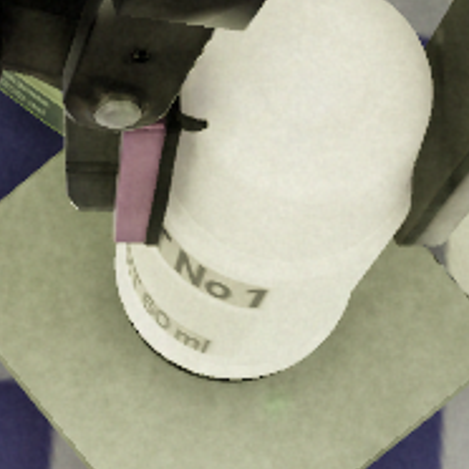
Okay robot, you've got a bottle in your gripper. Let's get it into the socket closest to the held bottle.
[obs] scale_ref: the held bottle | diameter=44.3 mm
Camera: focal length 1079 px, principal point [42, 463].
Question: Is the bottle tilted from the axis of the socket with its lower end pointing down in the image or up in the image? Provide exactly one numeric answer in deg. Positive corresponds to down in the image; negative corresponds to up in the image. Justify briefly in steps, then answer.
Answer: Lower end at [232, 264]
50 mm back along its center line: [284, 148]
If it were straight, that would be at [265, 186]
The difference has a component of 38.4 px up in the image
At about 6.93 px/mm, that's 38.4 / 6.93 = 5.5 mm
Its rear end leans asin(5.5 / 50) = 6° that way, so its lower end points down in the image
Answer: +6
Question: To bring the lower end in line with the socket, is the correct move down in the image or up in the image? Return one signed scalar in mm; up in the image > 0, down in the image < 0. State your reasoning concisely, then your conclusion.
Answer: Lower end at [232, 264], socket at [230, 270]
Gap along the axis ≈ 13.4 mm
Pushed straight in, it lands at [226, 279]
Its miss has a component of 9.2 px down in the image
Scale that way ≈ 4.94 px/mm
Offset = 9.2 / 4.94 = 1.9 mm
Answer: +1.9
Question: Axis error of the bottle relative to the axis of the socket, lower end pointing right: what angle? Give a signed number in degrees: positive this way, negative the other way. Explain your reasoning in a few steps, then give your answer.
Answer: Lower end at [232, 264]
50 mm back along its center line: [284, 148]
If it were straight, that would be at [265, 186]
The difference has a component of 20.0 px right
At about 7.11 px/mm, that's 20.0 / 7.11 = 2.8 mm
Its rear end leans asin(2.8 / 50) = 3° that way, so its lower end points left
Answer: -3
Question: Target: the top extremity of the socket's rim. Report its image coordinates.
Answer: [230, 159]
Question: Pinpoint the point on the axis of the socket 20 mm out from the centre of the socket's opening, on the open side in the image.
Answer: [240, 246]
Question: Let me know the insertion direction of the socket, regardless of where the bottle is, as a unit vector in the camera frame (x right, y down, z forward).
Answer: [0.08, 0.04, 1.00]
